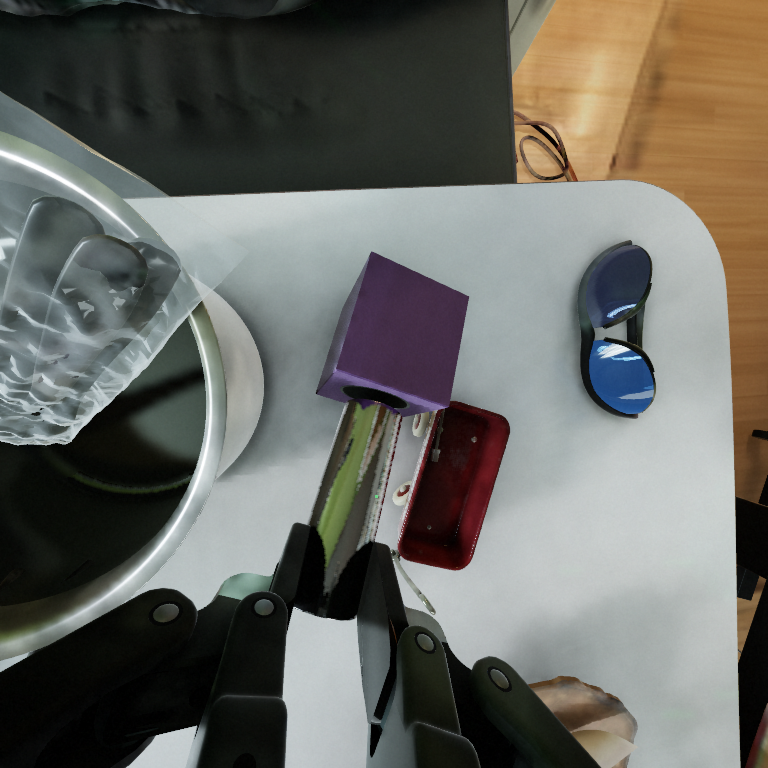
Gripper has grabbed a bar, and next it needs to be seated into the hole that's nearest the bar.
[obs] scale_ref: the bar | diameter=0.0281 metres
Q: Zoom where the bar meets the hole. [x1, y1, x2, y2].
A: [180, 280, 570, 670]
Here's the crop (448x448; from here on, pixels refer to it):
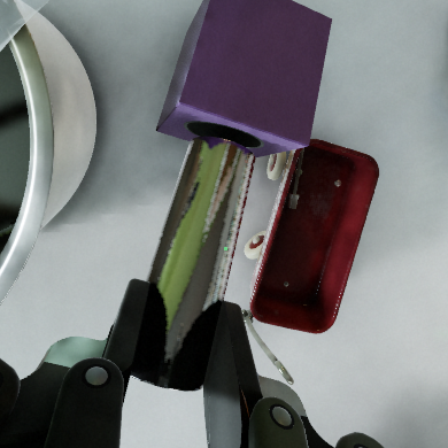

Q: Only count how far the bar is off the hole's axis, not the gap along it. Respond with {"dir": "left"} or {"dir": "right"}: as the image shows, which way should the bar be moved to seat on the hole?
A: {"dir": "left"}

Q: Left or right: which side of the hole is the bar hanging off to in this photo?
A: right

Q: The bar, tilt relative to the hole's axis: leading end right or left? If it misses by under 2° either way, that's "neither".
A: neither

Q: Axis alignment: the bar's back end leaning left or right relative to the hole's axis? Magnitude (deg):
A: left, 1°

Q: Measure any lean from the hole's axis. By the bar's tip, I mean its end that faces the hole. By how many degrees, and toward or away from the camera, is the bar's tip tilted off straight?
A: 10 degrees, away from the camera.

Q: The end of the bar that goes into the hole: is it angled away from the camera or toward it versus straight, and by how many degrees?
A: Away from the camera, 10°
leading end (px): [222, 151]
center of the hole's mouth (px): [223, 135]
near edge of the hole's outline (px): [225, 126]
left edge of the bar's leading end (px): [189, 142]
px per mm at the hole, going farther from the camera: 0.5
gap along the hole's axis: 6.7 mm
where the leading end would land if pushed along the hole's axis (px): [226, 135]
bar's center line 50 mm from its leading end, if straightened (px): [190, 279]
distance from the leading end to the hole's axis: 1.5 mm
